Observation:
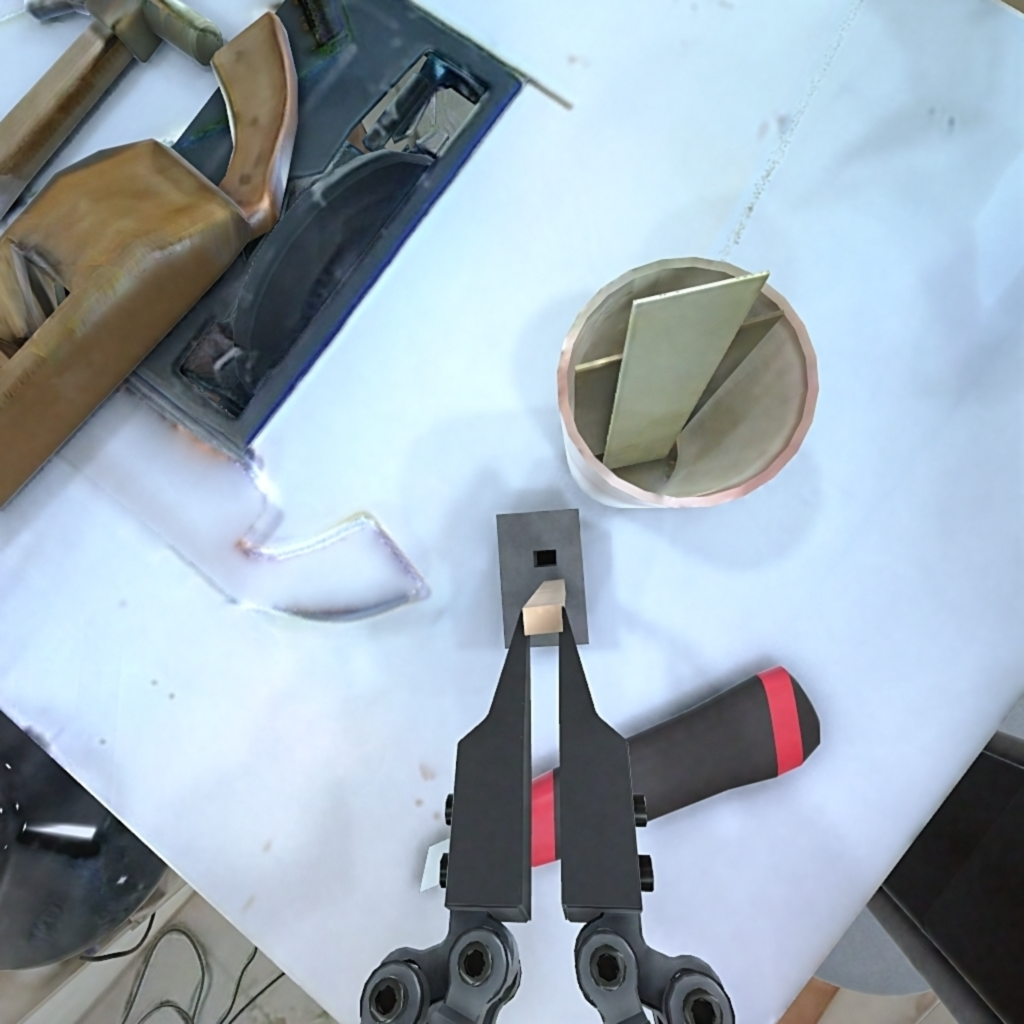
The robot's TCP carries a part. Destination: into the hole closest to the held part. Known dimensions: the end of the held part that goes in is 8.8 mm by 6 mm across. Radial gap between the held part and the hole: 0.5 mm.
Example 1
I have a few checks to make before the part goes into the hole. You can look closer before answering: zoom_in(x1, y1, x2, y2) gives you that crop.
zoom_in(490, 530, 630, 670)
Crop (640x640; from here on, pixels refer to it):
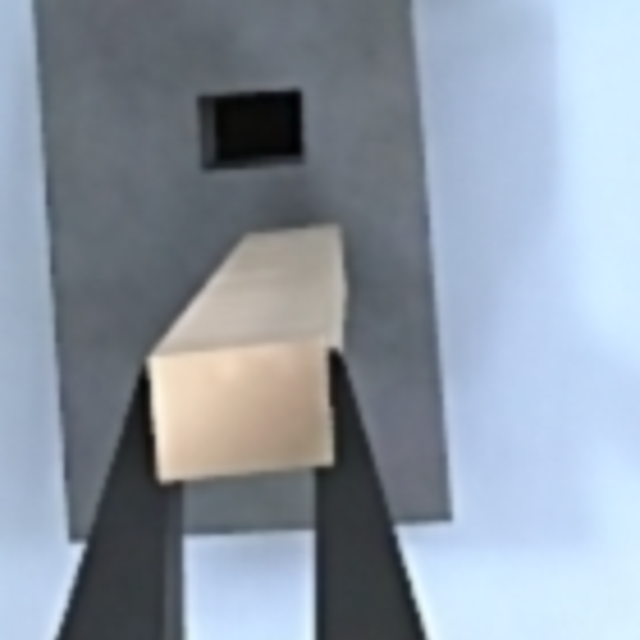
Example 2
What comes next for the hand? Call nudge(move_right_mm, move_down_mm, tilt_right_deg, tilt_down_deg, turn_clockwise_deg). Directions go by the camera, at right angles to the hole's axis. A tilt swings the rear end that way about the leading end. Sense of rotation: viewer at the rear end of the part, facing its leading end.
nudge(-4.2, -11.9, 1, 0, 3)
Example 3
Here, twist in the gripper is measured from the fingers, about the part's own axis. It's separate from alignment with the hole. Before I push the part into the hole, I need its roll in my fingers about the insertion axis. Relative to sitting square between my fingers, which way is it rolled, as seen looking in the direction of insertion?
Counterclockwise
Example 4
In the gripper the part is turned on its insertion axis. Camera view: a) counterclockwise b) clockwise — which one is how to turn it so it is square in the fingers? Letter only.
b
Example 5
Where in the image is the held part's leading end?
[296, 262]
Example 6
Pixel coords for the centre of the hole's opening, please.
[250, 130]
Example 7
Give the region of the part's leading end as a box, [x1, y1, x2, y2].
[245, 223, 347, 300]
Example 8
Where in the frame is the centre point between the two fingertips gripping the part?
[249, 355]
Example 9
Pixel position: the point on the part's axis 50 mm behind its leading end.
[277, 307]
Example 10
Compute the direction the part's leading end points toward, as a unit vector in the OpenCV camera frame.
[0.10, 0.07, 0.99]
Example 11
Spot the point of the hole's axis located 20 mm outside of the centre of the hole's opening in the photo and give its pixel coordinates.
[245, 133]
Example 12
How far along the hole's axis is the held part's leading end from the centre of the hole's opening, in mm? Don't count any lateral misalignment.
Hard to tell from nearly end-on: probably 0 to 15 mm. A look from the side would settle it.
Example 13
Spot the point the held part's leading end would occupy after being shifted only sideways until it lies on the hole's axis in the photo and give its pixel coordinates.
[249, 130]
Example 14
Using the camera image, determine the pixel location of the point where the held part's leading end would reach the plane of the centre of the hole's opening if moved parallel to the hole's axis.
[296, 259]
